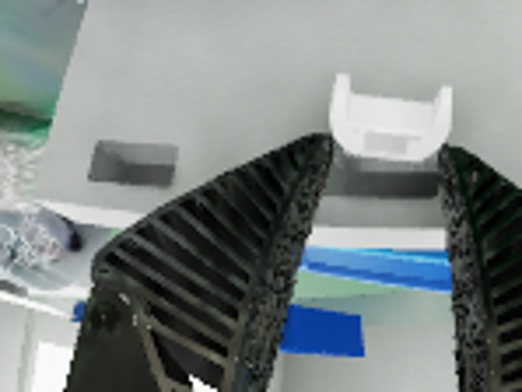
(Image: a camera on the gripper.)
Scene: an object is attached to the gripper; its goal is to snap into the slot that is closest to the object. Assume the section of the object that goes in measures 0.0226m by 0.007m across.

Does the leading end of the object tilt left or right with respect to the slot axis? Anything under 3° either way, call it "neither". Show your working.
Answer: Leading end at [385, 144]
20 mm back along its center line: [390, 114]
If it were straight, that would be at [362, 109]
The difference has a component of 27.3 px right
At about 5.05 px/mm, that's 27.3 / 5.05 = 5.4 mm
Its rear end leans asin(5.4 / 20) = 16° that way, so its leading end points left
Answer: Left
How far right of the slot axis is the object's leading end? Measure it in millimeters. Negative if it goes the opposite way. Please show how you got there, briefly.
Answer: Leading end at [385, 144], slot at [379, 173]
Gap along the axis ≈ 9.2 mm
Pushed straight in, it lands at [394, 158]
Its miss has a component of 14.3 px right
Scale that way ≈ 4.24 px/mm
Offset = 14.3 / 4.24 = 3.4 mm
Answer: 3.4
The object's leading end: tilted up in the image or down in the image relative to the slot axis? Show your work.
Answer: Leading end at [385, 144]
20 mm back along its center line: [390, 114]
If it were straight, that would be at [362, 109]
The difference has a component of 4.8 px down in the image
At about 4.75 px/mm, that's 4.8 / 4.75 = 1.0 mm
Its rear end leans asin(1.0 / 20) = 3° that way, so its leading end points up in the image
Answer: Up
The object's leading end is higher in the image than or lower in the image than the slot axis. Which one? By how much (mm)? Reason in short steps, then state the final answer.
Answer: Leading end at [385, 144], slot at [379, 173]
Gap along the axis ≈ 9.2 mm
Pushed straight in, it lands at [394, 158]
Its miss has a component of 14.7 px up in the image
Scale that way ≈ 4.07 px/mm
Offset = 14.7 / 4.07 = 3.6 mm
Answer: Higher, 3.6 mm
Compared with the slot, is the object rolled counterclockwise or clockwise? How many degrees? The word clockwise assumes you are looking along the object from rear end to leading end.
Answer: Clockwise, 2°
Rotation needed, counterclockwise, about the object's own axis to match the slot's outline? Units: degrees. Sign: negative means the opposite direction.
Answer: 2
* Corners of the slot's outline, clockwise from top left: [325, 149], [440, 148], [438, 198], [320, 196]
